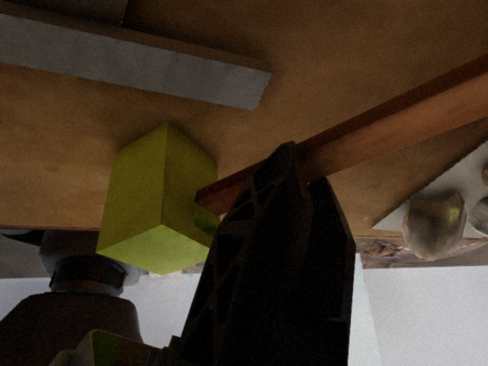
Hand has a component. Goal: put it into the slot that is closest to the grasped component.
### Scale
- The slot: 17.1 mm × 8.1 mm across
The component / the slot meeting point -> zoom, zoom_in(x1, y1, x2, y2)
zoom_in(150, 150, 260, 260)
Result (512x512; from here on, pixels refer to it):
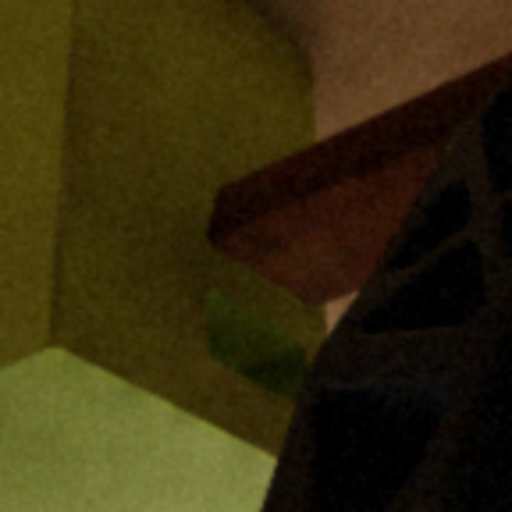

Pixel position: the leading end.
(268, 248)

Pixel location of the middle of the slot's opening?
(259, 350)

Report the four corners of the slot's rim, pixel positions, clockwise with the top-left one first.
(207, 285), (305, 345), (308, 411), (207, 355)

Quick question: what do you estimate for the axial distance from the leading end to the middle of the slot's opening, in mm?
5.0

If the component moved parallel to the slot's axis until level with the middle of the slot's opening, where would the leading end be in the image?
(231, 264)

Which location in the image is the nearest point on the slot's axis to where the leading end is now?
(297, 335)

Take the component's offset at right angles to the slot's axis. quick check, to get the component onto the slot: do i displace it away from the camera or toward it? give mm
toward the camera, 1.2 mm

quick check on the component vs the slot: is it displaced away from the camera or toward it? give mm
away from the camera, 1.2 mm

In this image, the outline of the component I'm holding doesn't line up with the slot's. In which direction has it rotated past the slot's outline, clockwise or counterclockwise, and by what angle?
Clockwise, 7°.

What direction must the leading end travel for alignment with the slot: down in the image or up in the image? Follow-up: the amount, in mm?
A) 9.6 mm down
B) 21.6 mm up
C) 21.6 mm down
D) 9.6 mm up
A

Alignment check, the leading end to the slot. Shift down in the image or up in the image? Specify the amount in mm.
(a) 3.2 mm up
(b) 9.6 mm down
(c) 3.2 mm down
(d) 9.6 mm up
b

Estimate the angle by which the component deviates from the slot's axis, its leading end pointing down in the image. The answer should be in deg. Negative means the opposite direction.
-1

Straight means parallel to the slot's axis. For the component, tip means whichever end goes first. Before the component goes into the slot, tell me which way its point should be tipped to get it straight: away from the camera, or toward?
Toward

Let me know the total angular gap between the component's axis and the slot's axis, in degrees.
14
